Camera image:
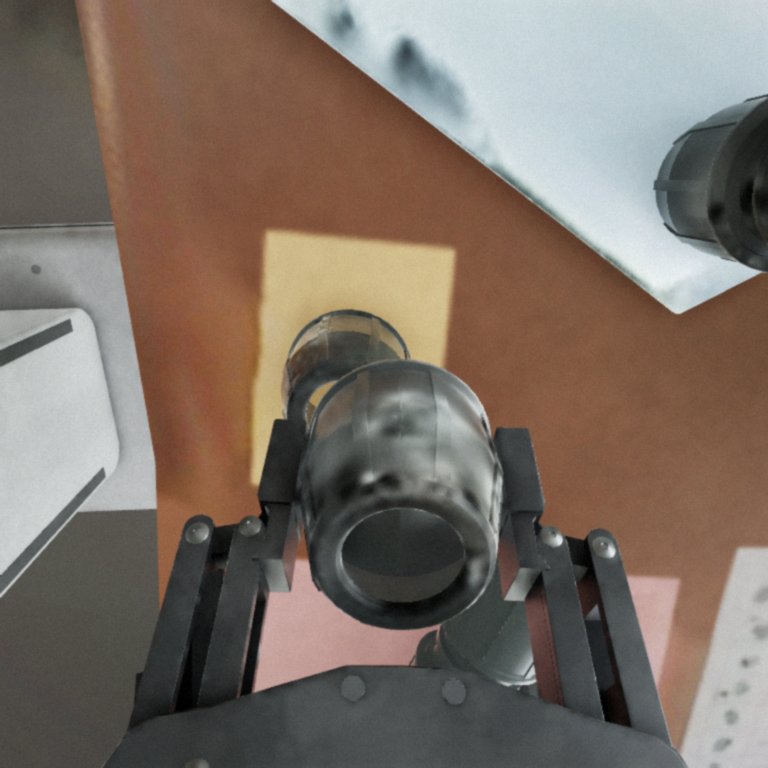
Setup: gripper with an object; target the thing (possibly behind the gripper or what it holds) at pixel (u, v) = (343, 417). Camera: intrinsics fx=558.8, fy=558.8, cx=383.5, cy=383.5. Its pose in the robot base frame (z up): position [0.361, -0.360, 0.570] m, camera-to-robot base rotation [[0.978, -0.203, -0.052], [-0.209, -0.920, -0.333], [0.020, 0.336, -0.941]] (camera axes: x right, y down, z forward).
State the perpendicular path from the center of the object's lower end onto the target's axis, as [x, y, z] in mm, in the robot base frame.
[-15.8, 0.4, 0.0]

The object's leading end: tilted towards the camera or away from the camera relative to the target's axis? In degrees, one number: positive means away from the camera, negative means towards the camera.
-3

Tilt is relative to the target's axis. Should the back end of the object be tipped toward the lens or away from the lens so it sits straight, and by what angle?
Toward the lens, 3°

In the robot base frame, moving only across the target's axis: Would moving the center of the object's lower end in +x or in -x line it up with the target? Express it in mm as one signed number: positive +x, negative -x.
-15.8

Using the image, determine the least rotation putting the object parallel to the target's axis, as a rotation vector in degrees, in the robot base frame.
[-3, 2, 0]

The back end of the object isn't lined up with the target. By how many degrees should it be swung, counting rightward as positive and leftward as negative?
+2°

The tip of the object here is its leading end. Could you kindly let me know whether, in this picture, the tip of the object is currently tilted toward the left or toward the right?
The tip is tilted toward the right.

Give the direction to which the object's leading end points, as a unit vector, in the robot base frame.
[0.04, 0.04, -1.00]

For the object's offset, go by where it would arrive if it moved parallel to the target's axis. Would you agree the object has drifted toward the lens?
Yes

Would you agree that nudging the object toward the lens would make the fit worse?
Yes

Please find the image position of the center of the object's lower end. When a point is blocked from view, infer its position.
x=399, y=443

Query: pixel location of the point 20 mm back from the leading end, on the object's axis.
x=400, y=485

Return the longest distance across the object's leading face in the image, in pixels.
181

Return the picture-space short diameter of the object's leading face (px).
159

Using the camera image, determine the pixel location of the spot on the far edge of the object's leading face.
x=396, y=518

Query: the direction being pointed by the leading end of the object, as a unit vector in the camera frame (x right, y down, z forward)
[0.01, -0.38, 0.92]

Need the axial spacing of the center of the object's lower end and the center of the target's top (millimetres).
23.6

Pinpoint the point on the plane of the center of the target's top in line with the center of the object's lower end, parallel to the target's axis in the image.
x=395, y=408

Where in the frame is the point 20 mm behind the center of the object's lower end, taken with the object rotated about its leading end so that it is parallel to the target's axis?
x=403, y=481
